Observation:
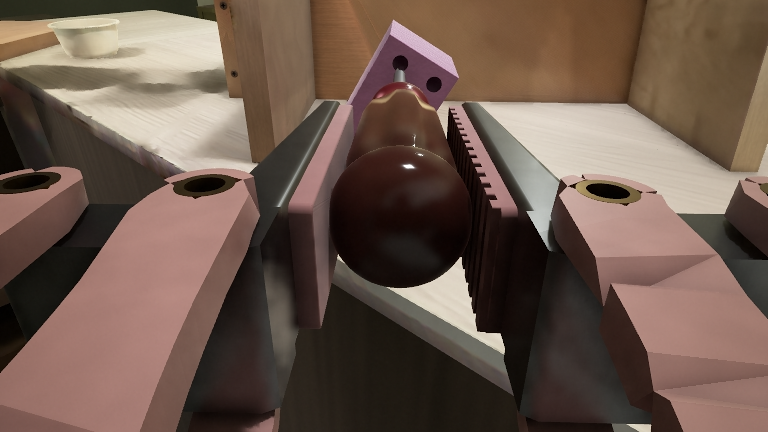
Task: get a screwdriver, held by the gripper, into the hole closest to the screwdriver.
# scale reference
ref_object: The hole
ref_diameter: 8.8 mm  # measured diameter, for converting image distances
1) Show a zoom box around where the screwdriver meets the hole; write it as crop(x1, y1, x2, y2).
crop(350, 20, 450, 120)
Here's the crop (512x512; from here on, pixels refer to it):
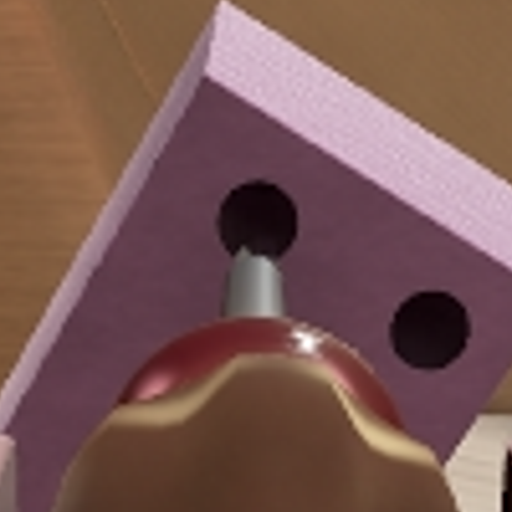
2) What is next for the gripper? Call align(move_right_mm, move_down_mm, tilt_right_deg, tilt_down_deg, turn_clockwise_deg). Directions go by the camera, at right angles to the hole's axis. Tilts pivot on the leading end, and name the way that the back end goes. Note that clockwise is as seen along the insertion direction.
align(0.2, -1.9, -1, 6, 0)
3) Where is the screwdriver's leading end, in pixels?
(253, 274)
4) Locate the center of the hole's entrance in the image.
(257, 223)
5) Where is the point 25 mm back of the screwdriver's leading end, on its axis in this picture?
(253, 307)
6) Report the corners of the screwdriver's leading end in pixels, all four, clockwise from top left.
(241, 242), (283, 261), (265, 305), (223, 287)
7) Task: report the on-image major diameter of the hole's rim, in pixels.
84
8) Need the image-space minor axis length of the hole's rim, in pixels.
80
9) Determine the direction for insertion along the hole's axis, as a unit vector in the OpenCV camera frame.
[0.05, -0.51, 0.86]
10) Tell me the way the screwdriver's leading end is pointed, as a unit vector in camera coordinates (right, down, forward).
[0.03, -0.41, 0.91]
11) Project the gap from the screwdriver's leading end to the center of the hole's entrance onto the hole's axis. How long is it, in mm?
Can't tell exactly from nearly end-on: roughly 0 to 25 mm. A side view would settle it.
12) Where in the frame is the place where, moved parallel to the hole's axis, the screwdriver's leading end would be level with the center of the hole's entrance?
(255, 241)
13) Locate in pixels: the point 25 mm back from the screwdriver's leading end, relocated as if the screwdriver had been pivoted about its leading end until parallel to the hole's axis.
(248, 337)
